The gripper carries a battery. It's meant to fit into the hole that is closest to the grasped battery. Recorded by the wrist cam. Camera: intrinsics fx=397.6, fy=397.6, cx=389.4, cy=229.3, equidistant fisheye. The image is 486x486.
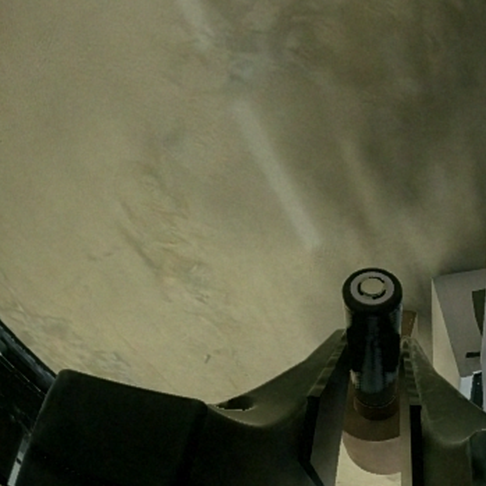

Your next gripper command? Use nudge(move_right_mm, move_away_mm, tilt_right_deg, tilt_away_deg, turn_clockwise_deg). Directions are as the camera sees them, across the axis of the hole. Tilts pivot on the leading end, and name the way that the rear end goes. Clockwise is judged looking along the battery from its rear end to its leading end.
nudge(0.3, 0.3, -4, 6, 0)

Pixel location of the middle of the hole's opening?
(377, 399)

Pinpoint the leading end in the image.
(375, 390)

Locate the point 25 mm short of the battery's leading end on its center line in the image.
(374, 359)

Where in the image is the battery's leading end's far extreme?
(371, 371)

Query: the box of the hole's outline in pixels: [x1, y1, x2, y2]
[353, 379, 402, 420]

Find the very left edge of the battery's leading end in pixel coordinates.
(353, 393)

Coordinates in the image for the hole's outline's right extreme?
(402, 395)

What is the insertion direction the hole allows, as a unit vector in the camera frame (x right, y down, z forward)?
[0.08, 0.83, 0.56]

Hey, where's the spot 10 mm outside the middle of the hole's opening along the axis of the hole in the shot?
(375, 387)

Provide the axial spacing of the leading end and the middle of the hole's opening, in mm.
8.7 mm

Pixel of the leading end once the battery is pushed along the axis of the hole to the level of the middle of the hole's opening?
(377, 400)
